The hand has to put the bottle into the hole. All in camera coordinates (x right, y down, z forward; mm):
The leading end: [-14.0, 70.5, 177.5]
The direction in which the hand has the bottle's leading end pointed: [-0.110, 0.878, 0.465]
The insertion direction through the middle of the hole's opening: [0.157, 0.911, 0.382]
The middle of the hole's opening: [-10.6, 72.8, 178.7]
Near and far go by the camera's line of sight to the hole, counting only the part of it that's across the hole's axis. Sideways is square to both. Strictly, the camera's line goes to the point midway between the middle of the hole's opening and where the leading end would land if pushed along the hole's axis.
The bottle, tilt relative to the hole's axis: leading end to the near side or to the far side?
far side

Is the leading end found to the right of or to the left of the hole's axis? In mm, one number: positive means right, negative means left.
-2.9

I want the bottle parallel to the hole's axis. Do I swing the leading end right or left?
right
